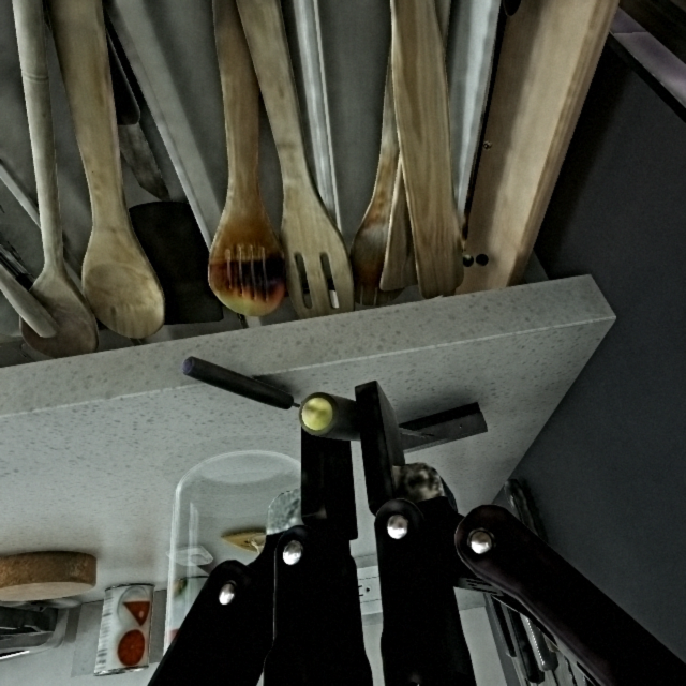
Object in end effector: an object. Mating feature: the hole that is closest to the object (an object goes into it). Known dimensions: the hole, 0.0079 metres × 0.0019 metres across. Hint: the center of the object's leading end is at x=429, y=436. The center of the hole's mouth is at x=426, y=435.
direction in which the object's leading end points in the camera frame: [0.30, 0.21, 0.93]
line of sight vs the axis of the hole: 9 degrees
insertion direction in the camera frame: [0.30, 0.27, 0.92]

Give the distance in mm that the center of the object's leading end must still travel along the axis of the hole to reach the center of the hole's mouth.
Can't tell exactly when looking along the axis: probably 0 to 21 mm. A look from the side would help.
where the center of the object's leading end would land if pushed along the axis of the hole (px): x=429, y=436
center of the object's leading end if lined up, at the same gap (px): x=425, y=435

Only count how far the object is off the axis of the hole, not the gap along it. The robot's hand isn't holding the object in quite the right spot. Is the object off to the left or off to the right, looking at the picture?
It's off to the right.

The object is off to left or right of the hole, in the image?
Right

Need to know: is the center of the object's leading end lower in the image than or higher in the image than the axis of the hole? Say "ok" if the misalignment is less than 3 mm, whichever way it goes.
ok

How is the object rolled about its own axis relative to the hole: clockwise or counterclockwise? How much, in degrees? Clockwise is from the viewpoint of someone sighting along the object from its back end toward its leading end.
clockwise, 6 degrees

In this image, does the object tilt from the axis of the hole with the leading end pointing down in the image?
no

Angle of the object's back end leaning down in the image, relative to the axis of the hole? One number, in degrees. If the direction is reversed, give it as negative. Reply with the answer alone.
3

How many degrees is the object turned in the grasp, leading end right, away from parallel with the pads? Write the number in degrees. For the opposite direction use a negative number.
-1
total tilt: 3 degrees
